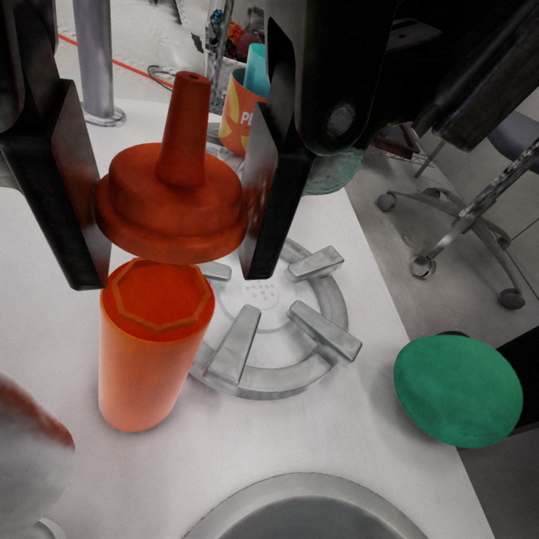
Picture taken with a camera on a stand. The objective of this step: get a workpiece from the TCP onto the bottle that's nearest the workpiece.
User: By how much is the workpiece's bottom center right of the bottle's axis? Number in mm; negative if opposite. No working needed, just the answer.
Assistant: 1
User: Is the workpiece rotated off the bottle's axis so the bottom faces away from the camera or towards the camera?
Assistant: Towards
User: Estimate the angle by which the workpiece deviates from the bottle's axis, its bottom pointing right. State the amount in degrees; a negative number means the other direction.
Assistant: 3.7
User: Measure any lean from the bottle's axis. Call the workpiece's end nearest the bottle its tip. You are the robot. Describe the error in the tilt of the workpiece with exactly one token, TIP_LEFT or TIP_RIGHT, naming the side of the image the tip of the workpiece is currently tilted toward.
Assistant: TIP_RIGHT
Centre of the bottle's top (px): (164, 287)
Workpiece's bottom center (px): (176, 215)
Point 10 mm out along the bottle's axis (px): (166, 267)
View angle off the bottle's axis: 36.1°
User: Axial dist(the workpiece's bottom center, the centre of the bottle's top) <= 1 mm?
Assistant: No
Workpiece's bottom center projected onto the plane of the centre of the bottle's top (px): (166, 287)
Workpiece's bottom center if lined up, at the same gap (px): (173, 215)
